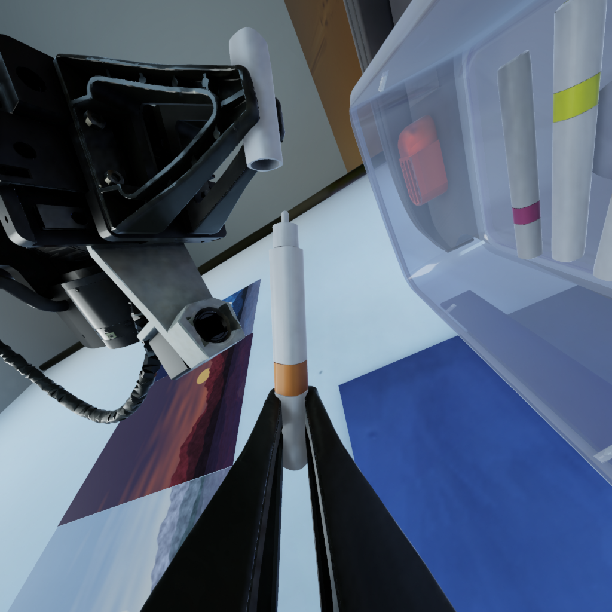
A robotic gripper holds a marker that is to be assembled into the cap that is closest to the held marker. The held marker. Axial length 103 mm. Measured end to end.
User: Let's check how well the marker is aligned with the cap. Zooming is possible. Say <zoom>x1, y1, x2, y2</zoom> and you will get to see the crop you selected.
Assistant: <zoom>180, 140, 380, 340</zoom>
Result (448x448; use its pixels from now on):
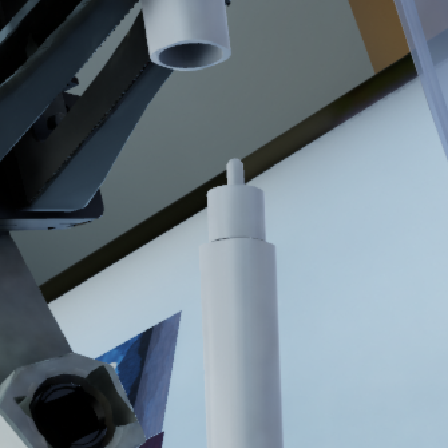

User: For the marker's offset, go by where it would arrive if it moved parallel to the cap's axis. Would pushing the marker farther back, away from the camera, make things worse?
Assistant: No

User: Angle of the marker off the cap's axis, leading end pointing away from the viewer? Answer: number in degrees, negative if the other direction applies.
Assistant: 12.4

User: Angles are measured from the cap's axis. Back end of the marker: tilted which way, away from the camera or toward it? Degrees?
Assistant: Toward the camera, 12.4°

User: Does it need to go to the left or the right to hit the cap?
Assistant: left

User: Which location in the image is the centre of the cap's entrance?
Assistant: [191, 56]

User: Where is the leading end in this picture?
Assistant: [234, 159]

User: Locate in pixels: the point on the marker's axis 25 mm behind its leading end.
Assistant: [240, 299]

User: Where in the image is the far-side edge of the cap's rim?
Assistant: [193, 67]

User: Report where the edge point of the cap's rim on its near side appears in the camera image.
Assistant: [188, 42]

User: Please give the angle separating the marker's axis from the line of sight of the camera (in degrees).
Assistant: 68.3 deg

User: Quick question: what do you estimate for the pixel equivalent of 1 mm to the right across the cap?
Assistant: 5.8

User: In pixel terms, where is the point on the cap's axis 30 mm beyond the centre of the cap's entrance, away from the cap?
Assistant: [216, 235]

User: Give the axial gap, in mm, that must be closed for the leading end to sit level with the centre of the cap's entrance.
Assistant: 17.3 mm

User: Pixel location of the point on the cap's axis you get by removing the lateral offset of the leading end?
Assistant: [206, 163]

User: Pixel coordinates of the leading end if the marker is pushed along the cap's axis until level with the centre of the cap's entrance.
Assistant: [220, 50]
